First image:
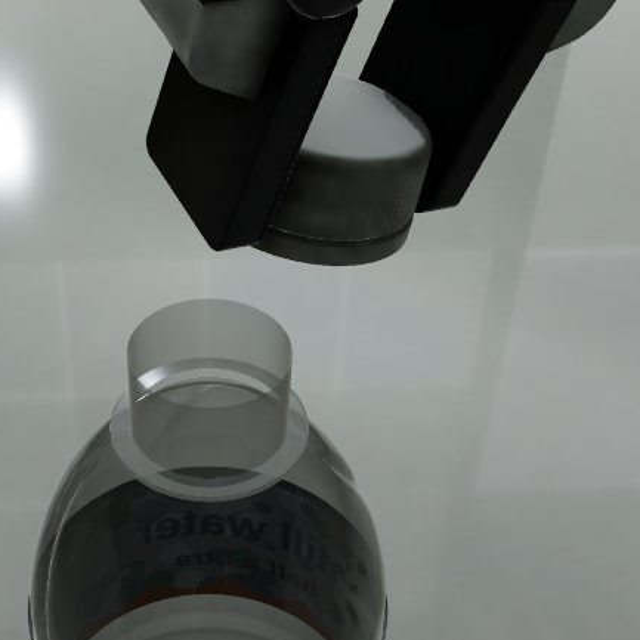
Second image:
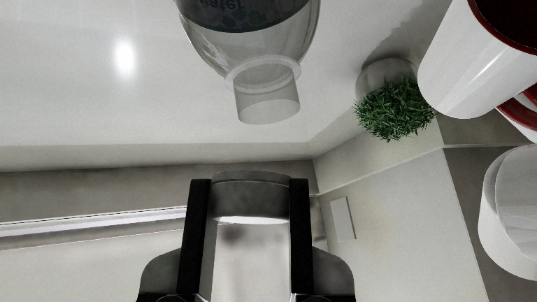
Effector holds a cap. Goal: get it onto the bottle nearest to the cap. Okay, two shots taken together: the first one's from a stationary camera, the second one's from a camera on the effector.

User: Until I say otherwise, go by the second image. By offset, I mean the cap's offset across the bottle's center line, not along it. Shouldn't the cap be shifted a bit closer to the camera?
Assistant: No
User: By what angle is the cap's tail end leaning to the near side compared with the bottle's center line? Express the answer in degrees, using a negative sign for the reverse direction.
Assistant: 0
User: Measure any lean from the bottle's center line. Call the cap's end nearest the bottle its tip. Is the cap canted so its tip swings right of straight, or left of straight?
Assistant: Right
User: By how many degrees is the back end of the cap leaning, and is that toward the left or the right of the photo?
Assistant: 11°, toward the left.
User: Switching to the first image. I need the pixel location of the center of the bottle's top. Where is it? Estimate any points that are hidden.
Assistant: (209, 420)
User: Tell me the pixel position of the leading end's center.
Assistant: (301, 207)
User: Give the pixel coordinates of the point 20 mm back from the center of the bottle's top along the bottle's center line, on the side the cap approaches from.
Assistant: (210, 325)
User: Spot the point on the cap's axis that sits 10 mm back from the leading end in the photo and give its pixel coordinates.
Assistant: (317, 143)
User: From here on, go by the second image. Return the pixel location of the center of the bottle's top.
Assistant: (263, 79)
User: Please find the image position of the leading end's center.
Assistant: (252, 179)
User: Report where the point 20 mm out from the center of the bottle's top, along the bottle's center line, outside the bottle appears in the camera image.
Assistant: (271, 124)
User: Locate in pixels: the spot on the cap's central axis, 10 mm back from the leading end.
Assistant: (251, 206)
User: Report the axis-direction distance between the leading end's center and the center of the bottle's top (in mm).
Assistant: 42 mm
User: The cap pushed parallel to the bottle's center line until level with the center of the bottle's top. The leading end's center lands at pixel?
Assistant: (236, 75)
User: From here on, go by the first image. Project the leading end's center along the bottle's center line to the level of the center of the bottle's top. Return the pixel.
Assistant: (287, 424)
